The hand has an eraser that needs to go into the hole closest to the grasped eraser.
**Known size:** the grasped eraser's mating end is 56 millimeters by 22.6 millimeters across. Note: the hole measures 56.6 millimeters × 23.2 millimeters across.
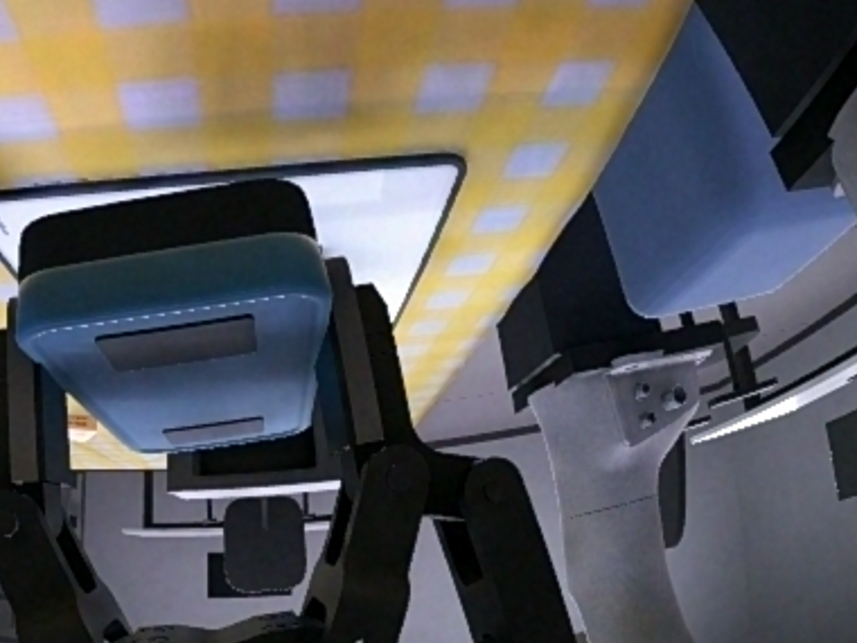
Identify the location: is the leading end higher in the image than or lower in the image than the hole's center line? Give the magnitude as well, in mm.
2.9 mm lower

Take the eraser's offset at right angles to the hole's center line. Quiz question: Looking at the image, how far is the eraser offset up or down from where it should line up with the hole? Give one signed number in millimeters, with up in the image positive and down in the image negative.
-2.9 mm

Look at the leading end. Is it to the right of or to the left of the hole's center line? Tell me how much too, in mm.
1.0 mm left

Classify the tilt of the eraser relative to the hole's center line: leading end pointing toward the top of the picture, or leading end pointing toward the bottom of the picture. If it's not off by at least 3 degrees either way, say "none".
none

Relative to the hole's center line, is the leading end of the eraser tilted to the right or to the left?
left

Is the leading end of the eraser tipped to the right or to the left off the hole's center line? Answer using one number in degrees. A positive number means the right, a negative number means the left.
-5

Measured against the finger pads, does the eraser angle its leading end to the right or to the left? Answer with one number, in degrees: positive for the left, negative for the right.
-4

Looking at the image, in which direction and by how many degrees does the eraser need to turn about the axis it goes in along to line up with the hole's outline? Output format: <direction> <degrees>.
clockwise 5

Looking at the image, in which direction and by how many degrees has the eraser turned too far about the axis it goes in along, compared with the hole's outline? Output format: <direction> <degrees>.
counterclockwise 5

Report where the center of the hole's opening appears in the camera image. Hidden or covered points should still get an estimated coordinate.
(253, 448)

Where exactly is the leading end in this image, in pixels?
(216, 413)

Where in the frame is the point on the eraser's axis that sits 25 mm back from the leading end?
(209, 392)

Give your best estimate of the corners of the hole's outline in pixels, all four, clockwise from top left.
(191, 427), (313, 418), (316, 467), (192, 476)

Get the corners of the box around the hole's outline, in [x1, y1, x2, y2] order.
[191, 418, 316, 476]

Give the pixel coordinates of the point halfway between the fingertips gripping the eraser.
(180, 307)

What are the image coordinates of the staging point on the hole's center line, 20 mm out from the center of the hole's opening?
(247, 441)

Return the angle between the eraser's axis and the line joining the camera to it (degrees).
15

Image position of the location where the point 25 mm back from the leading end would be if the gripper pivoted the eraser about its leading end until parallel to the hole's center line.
(202, 395)

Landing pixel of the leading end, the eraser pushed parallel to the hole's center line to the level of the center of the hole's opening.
(251, 454)
